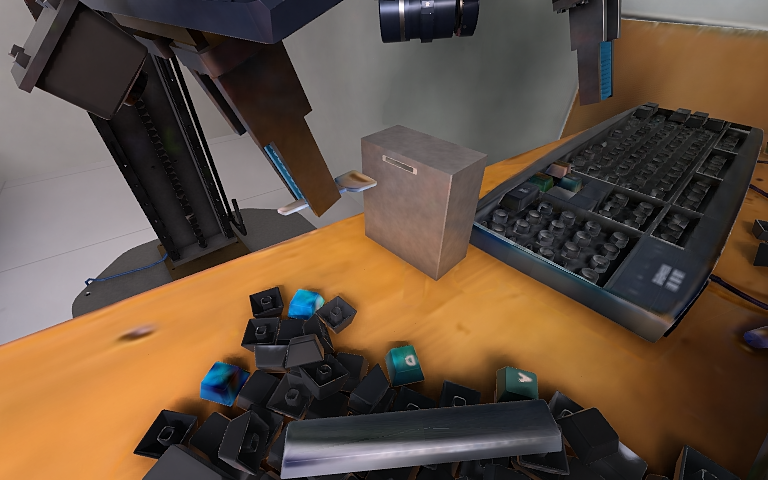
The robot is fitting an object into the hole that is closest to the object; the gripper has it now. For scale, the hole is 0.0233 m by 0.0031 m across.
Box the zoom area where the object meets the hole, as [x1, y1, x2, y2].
[260, 70, 500, 310]
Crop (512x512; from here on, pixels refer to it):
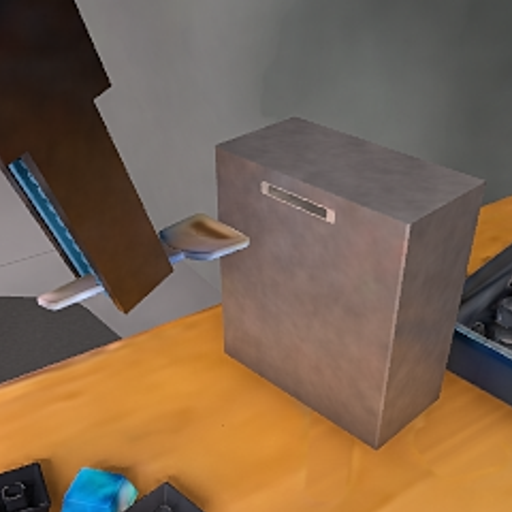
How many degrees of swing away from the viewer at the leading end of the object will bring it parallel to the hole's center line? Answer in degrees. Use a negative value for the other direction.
-2
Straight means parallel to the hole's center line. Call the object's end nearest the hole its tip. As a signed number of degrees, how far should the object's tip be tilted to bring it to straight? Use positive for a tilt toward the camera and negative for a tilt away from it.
+2°
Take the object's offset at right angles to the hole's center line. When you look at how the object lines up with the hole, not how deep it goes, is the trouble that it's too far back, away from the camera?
Yes
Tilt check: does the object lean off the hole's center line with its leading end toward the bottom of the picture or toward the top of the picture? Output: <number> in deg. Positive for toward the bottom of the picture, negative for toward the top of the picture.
1
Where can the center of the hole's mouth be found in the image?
[296, 201]
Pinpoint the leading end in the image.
[226, 226]
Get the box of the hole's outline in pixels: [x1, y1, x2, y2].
[267, 184, 327, 219]
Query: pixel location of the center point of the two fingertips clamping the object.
[124, 274]
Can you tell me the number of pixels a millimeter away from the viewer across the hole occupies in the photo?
2.3
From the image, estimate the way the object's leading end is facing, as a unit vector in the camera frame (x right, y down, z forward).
[0.69, -0.42, 0.59]
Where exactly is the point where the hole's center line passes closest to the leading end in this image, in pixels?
[250, 222]
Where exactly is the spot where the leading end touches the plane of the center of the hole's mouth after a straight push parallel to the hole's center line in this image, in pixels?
[271, 206]
